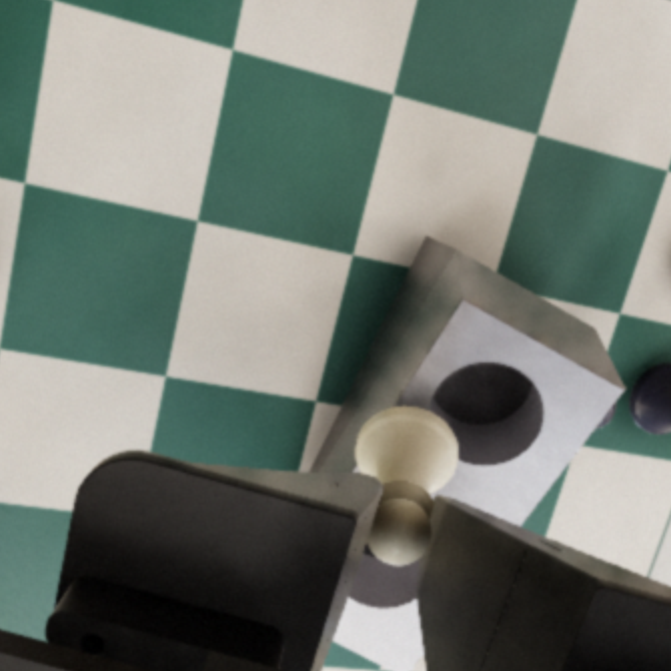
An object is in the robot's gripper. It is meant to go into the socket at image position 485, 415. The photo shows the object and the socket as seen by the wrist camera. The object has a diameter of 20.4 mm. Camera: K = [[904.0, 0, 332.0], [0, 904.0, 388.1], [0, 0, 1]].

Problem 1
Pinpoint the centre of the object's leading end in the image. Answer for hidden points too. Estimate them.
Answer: [407, 447]

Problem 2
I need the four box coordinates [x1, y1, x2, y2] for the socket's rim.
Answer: [428, 362, 543, 465]

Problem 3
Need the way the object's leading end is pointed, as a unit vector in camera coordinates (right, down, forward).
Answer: [0.13, -0.51, 0.85]

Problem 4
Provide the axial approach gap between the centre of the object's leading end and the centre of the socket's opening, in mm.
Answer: 2 mm

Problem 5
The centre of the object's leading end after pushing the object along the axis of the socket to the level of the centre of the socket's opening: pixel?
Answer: [407, 443]

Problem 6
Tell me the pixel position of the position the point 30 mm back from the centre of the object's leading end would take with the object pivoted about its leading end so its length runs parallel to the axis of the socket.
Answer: [403, 525]

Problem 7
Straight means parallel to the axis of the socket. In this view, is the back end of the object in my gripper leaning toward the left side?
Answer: Yes

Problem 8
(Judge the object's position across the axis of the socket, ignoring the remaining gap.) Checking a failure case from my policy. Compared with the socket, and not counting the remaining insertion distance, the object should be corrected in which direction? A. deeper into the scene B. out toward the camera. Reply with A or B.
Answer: B

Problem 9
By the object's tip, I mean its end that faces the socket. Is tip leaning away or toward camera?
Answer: toward

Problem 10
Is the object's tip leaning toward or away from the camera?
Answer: It's leaning toward the camera.

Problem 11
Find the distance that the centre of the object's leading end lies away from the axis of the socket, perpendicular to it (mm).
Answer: 17 mm
